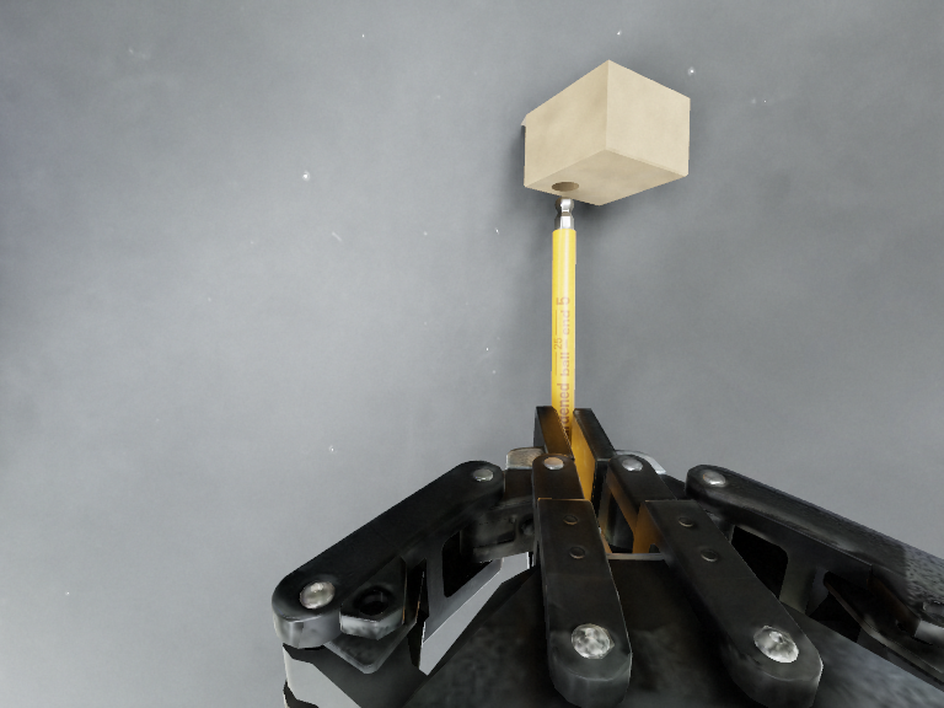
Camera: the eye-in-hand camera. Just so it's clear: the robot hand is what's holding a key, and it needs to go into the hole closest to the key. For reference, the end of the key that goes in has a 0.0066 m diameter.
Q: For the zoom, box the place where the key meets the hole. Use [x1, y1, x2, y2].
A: [510, 150, 640, 280]
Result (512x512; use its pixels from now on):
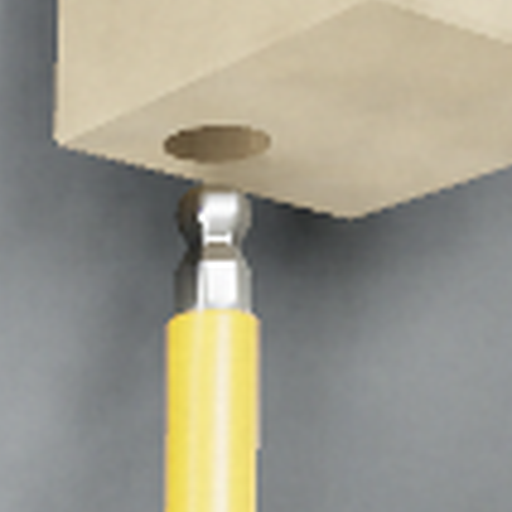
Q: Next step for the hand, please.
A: Shift the key 4.8 mm towards the camera. Then push it straight in.
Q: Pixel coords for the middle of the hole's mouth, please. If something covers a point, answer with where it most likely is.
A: [216, 144]
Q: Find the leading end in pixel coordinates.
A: [213, 191]
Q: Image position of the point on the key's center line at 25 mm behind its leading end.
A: [211, 473]
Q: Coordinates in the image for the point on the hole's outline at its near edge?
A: [217, 125]
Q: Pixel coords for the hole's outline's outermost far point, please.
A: [216, 162]
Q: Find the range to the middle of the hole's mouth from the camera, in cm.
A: 17.6 cm
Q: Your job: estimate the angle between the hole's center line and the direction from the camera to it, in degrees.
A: 71 deg
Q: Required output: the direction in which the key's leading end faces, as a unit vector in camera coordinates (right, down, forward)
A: [0.01, -1.00, 0.02]
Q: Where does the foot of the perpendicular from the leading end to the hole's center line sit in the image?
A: [216, 172]
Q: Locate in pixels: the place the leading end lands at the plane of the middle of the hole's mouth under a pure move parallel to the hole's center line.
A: [214, 163]
